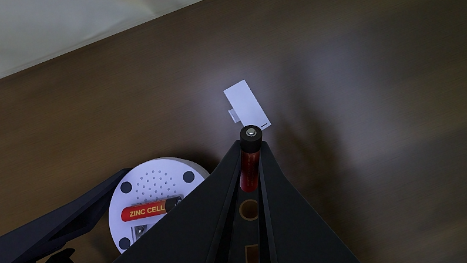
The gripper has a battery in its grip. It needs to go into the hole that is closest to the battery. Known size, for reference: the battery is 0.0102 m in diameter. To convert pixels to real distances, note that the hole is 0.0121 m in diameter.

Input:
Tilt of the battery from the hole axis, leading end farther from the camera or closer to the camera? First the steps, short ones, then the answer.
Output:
If it were straight, the battery would be seen about 38° from end-on
It's seen about 30° from end-on
Its tail end leans 38 - 30 = 8° closer to the camera, so its leading end points farther from the camera
So: Farther
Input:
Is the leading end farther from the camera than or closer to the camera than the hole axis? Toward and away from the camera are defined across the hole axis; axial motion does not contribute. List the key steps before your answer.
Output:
Leading end at [248, 184], hole at [250, 209]
Gap along the axis ≈ 28.3 mm
Pushed straight in, it lands at [246, 213]
Its miss has a component of 4.4 px closer to the camera
Scale that way ≈ 1.49 px/mm
Offset = 4.4 / 1.49 = 3.0 mm
So: Closer
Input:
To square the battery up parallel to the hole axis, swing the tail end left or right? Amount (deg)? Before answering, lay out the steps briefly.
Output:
Leading end at [248, 184]
30 mm back along its center line: [250, 151]
If it were straight, that would be at [251, 144]
The difference has a component of 0.6 px left
At about 2.02 px/mm, that's 0.6 / 2.02 = 0.3 mm
Its tail end leans asin(0.3 / 30) = 1° that way, so its leading end points right
So: 1° right
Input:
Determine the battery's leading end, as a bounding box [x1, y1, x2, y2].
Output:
[240, 176, 257, 192]
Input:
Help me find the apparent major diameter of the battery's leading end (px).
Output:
18
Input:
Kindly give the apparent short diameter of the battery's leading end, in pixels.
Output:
16
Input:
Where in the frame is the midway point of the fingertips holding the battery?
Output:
[250, 149]
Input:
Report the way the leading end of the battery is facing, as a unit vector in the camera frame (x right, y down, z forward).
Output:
[-0.08, 0.79, 0.61]
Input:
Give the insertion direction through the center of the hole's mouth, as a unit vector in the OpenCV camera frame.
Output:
[-0.09, 0.87, 0.49]
